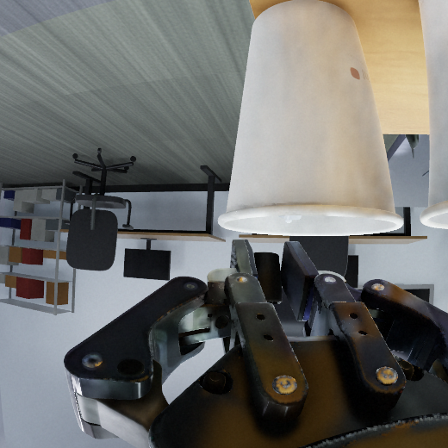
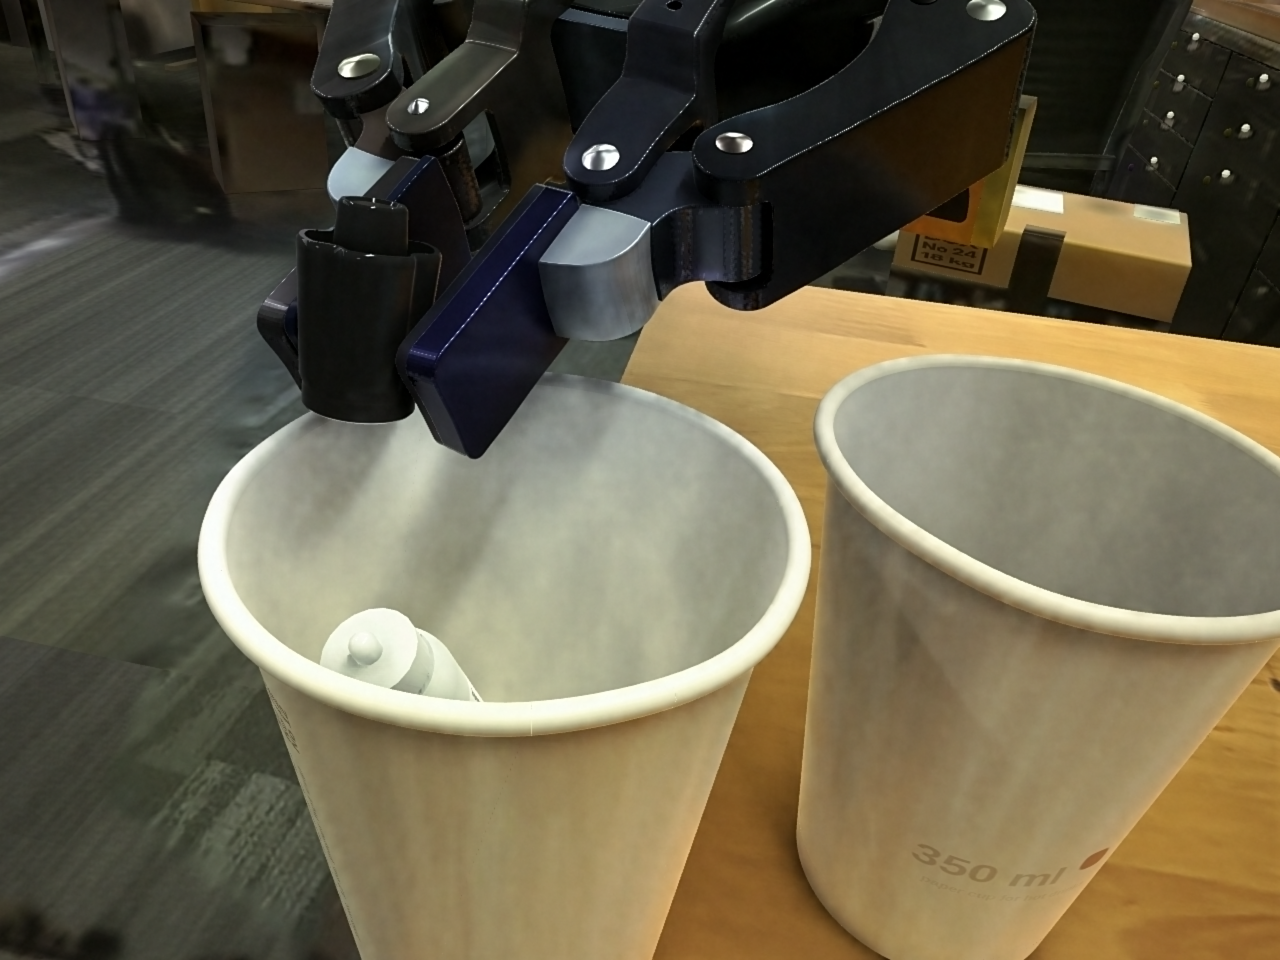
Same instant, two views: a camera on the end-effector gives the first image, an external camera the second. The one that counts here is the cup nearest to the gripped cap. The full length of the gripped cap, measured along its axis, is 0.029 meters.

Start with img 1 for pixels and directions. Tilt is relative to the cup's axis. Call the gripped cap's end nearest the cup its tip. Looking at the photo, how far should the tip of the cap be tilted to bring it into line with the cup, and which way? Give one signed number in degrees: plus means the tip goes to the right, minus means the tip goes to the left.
3°
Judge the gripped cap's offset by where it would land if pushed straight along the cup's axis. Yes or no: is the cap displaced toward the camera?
No
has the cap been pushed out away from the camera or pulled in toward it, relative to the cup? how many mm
pushed out away from the camera, 5 mm
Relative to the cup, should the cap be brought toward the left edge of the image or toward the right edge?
It should be brought toward the right edge.
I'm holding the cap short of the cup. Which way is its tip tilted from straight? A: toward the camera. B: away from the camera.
B
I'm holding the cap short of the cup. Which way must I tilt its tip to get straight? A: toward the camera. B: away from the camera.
A
